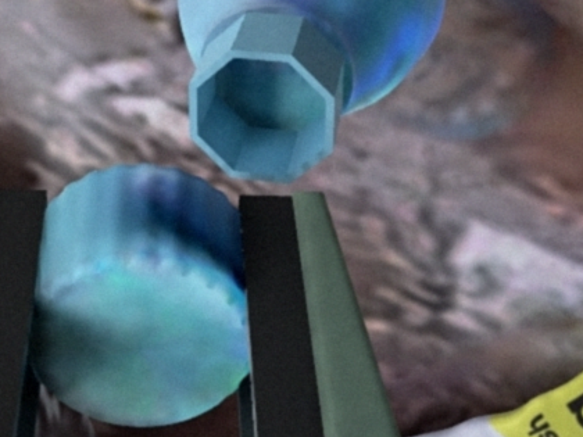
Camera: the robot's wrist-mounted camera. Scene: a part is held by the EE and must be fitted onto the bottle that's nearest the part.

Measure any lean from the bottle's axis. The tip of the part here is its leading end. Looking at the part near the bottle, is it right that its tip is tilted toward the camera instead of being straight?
Yes
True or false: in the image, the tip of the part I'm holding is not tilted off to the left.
False
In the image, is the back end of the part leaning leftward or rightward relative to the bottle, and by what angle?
Rightward, 14°
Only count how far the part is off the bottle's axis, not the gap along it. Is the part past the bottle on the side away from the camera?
Yes
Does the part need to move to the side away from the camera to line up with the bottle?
No
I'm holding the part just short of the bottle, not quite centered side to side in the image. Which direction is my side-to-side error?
Leftward.
